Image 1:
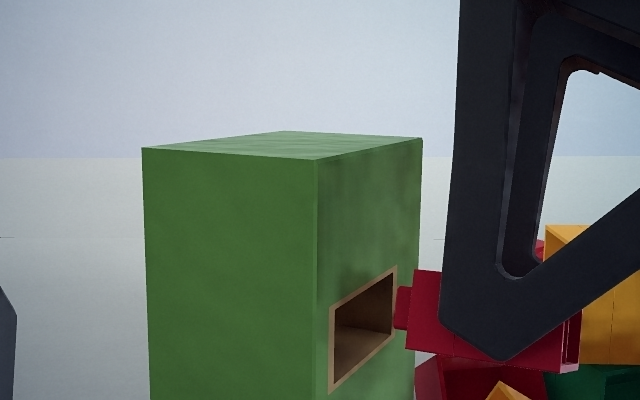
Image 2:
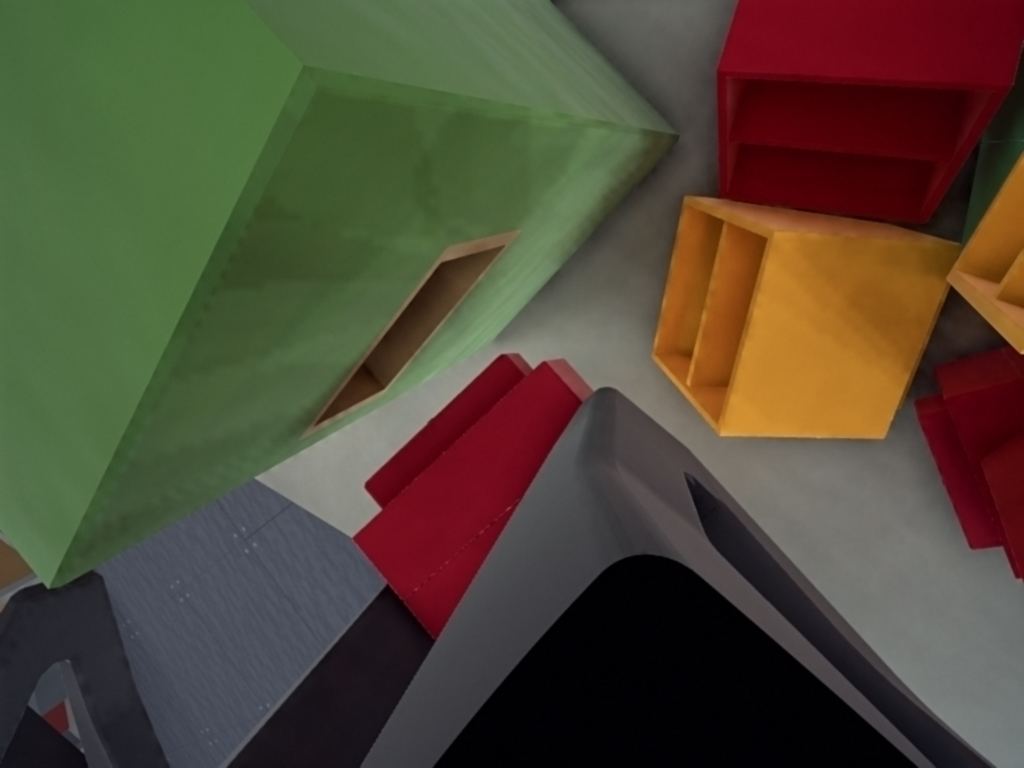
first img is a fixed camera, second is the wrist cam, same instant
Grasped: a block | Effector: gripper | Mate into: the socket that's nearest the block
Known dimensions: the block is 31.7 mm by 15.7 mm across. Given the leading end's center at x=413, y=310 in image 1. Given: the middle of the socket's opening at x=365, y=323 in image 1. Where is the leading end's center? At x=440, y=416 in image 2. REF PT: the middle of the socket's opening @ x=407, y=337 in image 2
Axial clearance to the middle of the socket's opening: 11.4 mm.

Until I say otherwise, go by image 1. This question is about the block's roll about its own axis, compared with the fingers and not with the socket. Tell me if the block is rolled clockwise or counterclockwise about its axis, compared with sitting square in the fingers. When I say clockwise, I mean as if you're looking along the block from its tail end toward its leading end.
clockwise
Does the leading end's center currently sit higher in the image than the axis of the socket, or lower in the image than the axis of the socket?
higher
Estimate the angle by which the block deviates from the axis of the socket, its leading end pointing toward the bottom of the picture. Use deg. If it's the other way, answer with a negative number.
2.2
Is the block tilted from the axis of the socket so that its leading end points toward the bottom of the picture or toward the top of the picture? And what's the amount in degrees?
2.2 degrees down
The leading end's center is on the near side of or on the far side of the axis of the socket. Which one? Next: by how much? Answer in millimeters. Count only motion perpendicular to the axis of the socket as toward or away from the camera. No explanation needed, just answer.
2 mm to the near side
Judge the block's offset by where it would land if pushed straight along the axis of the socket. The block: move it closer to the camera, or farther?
Farther
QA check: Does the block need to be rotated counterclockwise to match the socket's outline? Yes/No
Yes
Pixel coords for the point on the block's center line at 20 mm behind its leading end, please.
x=505, y=322
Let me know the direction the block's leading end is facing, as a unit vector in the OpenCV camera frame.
[-0.89, -0.05, 0.45]
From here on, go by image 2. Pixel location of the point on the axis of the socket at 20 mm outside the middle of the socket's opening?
x=506, y=447
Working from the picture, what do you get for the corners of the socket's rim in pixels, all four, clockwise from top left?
x=440, y=262, x=506, y=244, x=384, y=389, x=312, y=427
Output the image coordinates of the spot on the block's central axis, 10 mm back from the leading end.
x=492, y=476
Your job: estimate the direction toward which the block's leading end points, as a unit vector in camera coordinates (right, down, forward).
[-0.66, -0.74, 0.10]
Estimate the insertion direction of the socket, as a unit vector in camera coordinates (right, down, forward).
[-0.67, -0.74, 0.06]
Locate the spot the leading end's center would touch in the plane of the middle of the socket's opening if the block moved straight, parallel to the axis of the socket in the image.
x=381, y=350
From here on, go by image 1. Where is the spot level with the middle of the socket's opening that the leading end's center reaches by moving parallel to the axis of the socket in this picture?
x=365, y=301
